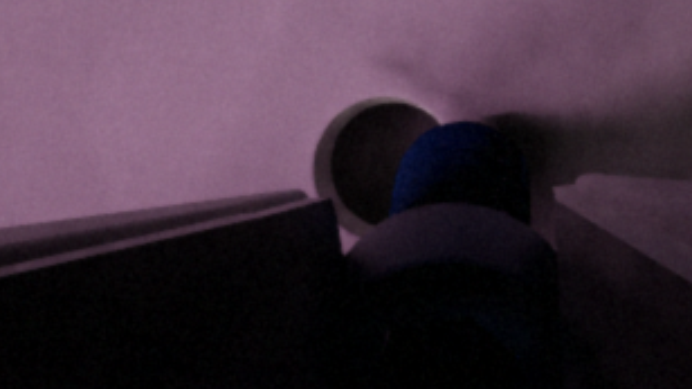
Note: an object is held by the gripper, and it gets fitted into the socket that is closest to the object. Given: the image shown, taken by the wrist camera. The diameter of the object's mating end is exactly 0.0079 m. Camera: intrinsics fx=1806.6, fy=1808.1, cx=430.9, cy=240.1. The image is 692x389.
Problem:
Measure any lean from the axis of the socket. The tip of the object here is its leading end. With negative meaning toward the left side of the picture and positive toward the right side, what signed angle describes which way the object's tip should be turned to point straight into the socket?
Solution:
-2°

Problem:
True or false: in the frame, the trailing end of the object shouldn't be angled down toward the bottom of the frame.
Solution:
True

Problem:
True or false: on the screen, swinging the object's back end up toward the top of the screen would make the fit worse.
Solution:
False

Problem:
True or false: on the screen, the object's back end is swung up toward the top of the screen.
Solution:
False

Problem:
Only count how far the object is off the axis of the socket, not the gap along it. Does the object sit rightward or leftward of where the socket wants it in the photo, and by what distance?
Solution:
Rightward, 4.7 mm

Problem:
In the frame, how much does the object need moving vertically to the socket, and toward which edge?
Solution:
0.7 mm, toward the top edge

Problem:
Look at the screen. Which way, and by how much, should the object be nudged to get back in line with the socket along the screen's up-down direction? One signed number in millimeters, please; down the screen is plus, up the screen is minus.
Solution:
-0.7 mm
